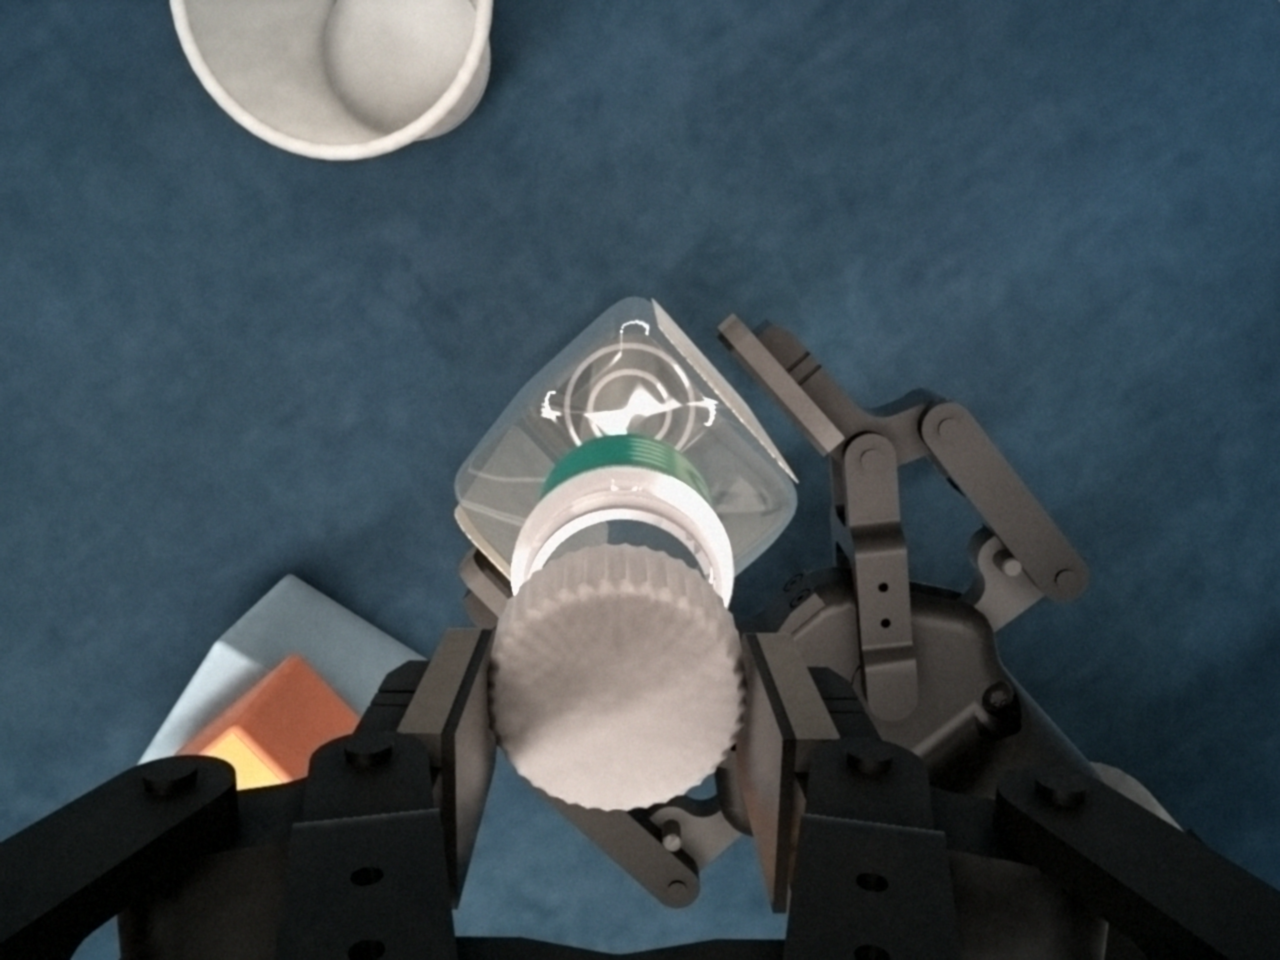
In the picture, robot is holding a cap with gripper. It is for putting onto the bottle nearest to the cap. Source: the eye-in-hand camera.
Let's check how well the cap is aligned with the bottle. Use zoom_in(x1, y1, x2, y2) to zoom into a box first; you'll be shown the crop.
zoom_in(390, 390, 830, 830)
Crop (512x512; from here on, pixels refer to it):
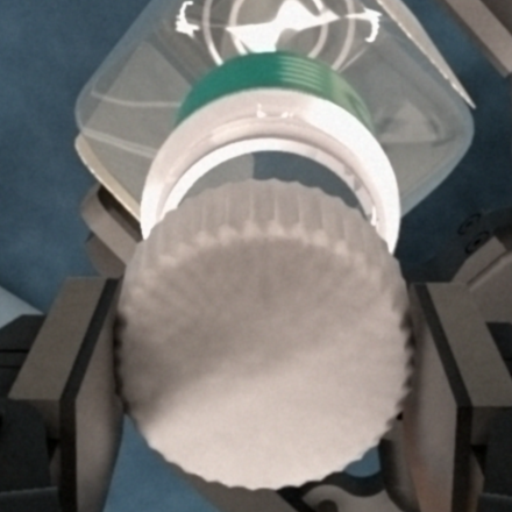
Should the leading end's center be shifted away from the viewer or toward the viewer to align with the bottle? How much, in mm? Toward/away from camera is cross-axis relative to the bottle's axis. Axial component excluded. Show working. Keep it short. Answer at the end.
Leading end at (263,308), bottle at (269,248)
Gap along the axis ≈ 8.0 mm
Pushed straight on, it lands at (264,286)
Its miss has a component of 38.2 px away from the viewer
Scale that way ≈ 7.06 px/mm
Offset = 38.2 / 7.06 = 5.4 mm
Answer: 5.4 mm toward
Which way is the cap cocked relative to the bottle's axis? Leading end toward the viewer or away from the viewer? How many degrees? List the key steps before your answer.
If it were straight, the cap would be seen about 22° from end-on
It's seen about 28° from end-on
Its rear end leans 28 - 22 = 6° away from the viewer, so its leading end points toward the viewer
Answer: 6 degrees toward
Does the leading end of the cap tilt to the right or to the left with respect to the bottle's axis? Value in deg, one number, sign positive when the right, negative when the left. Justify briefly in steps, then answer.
Leading end at (263,308)
10 mm back along its center line: (263,348)
If it were straight, that would be at (261,340)
The difference has a component of 2.0 px to the right
At about 8.31 px/mm, that's 2.0 / 8.31 = 0.2 mm
Its rear end leans asin(0.2 / 10) = 1° that way, so its leading end points to the left
Answer: -1
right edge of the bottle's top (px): (383,254)
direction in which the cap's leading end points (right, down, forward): [-0.02, -0.32, 0.95]
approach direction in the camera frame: [0.00, -0.22, 0.98]
